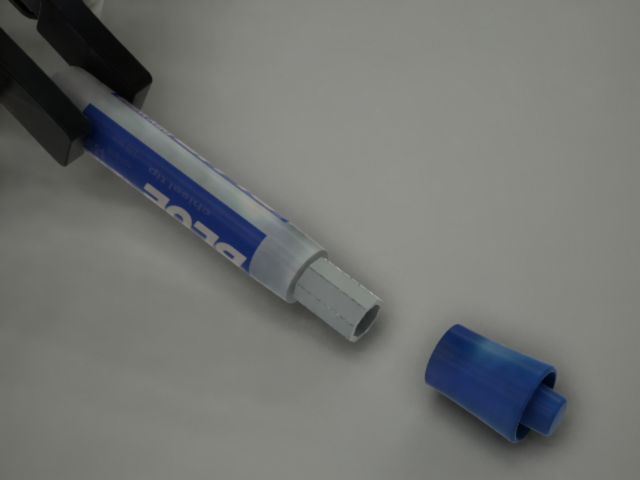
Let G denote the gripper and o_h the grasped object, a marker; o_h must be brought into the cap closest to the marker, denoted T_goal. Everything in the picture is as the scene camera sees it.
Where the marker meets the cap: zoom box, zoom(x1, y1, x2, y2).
zoom(220, 160, 540, 480)
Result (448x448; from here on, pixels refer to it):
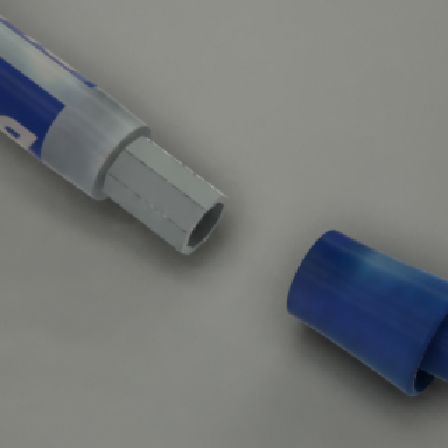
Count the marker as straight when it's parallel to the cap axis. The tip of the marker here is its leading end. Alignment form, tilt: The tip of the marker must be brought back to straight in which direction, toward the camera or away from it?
The tip must be brought back 8° toward the camera.
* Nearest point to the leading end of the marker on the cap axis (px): [210, 214]
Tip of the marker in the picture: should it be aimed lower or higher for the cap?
higher
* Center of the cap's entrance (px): [313, 272]
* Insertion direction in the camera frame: [0.78, 0.41, -0.47]
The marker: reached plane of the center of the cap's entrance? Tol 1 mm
No
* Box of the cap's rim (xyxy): [289, 233, 337, 311]
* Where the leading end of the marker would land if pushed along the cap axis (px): [308, 283]
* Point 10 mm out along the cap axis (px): [263, 244]
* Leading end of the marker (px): [205, 225]
